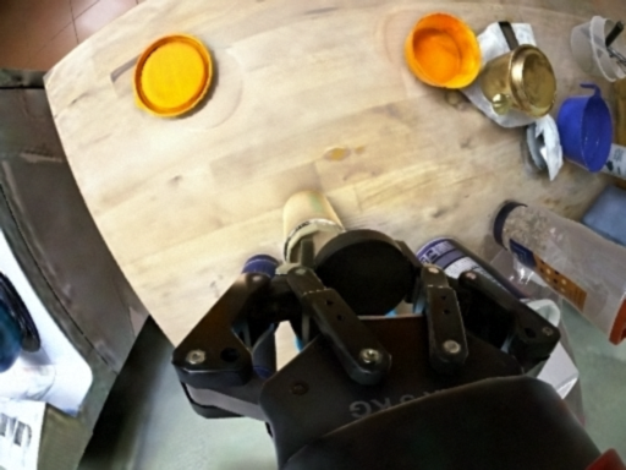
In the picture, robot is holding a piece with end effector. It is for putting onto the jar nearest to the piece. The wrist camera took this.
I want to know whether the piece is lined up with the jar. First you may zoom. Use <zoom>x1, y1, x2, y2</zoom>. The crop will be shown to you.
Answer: <zoom>270, 130, 450, 310</zoom>
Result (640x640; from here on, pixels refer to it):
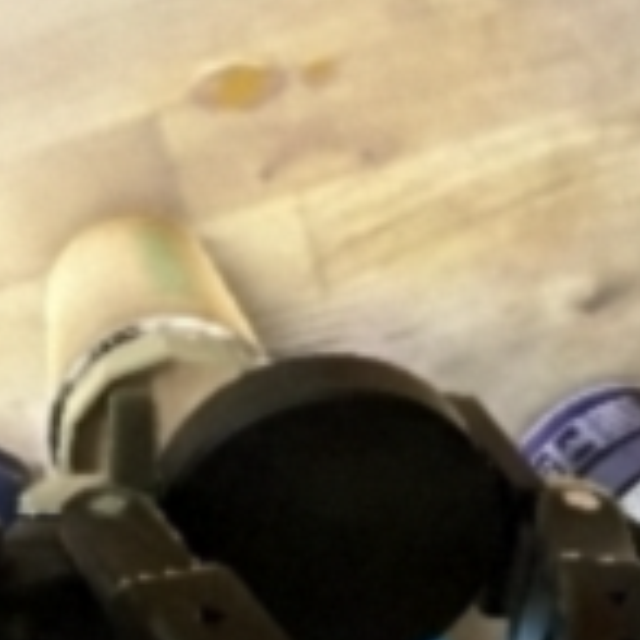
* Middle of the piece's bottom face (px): (316, 507)
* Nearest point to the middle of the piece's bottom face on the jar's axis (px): (208, 579)
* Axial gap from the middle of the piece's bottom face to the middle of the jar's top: 38.3 mm
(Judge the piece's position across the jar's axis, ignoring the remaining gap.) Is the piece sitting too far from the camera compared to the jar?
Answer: No
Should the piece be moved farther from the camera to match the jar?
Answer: Yes
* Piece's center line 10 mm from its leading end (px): (328, 544)
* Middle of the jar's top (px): (178, 461)
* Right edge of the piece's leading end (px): (475, 454)
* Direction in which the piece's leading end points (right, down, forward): [-0.02, -0.40, 0.92]
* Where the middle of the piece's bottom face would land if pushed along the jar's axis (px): (265, 400)
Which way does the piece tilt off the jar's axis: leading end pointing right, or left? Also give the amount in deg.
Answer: Right, 4°
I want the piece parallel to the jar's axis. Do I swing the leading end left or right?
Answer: Left
